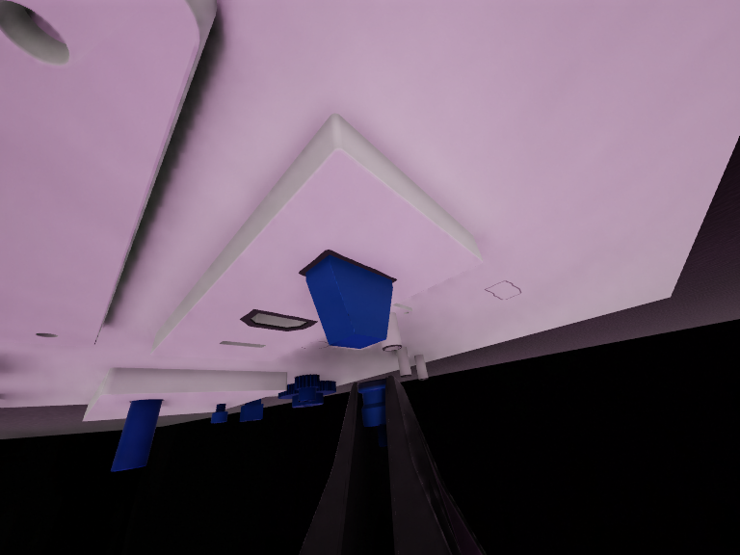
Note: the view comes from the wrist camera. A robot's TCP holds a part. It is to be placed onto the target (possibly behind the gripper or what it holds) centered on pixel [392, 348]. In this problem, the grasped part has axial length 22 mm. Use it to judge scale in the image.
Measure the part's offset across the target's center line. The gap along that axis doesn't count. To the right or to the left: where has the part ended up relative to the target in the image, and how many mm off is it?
To the left, 9.0 mm
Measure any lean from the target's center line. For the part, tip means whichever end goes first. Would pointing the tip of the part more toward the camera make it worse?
Yes
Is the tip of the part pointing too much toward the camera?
Yes
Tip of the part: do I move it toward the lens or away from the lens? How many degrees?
Away from the lens, 4°
